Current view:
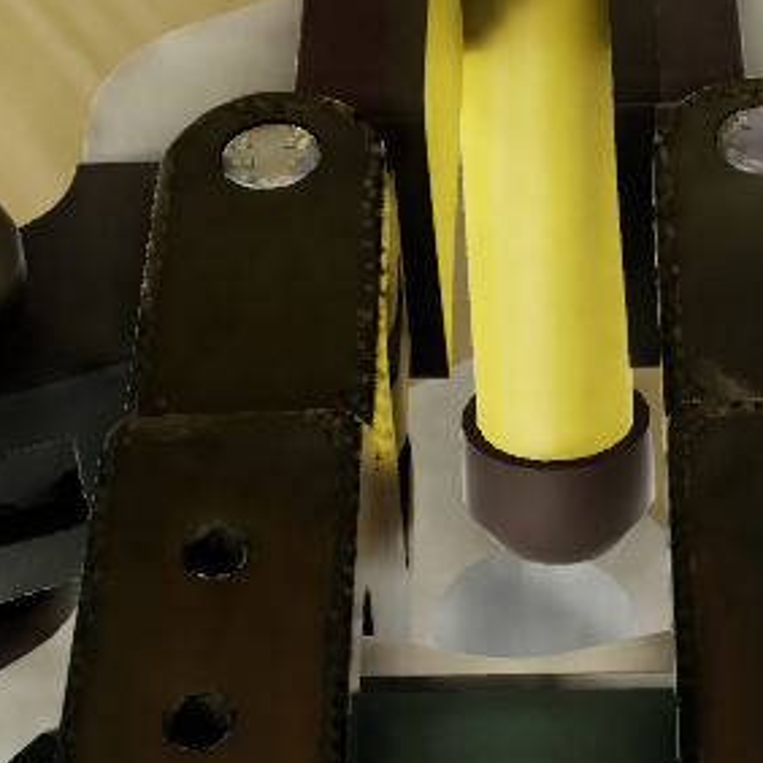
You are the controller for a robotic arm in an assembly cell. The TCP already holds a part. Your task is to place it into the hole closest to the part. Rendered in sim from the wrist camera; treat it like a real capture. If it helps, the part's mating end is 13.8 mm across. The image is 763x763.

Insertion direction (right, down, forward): [0.00, 0.78, 0.62]

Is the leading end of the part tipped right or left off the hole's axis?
Right

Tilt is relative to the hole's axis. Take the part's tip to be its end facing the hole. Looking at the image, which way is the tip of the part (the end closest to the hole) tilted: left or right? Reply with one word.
right
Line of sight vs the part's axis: 56 degrees
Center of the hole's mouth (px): (535, 629)

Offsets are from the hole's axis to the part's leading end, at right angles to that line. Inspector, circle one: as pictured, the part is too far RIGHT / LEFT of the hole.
Right

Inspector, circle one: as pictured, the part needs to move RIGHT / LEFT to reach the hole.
Left
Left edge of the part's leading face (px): (478, 525)
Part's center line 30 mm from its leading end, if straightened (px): (574, 228)
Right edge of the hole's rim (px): (638, 634)
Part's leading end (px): (560, 524)
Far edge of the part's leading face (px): (564, 478)

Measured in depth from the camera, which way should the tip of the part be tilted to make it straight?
Away from the camera

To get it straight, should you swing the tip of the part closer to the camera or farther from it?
farther
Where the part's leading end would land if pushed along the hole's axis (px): (556, 606)
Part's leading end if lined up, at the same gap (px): (538, 547)

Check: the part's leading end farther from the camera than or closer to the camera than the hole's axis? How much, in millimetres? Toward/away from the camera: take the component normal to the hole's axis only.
Farther, 2.2 mm

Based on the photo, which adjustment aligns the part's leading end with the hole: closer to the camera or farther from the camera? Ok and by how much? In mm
Closer, 2.2 mm
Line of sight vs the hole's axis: 38 degrees
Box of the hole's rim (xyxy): [434, 548, 637, 713]
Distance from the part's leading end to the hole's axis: 2.6 mm
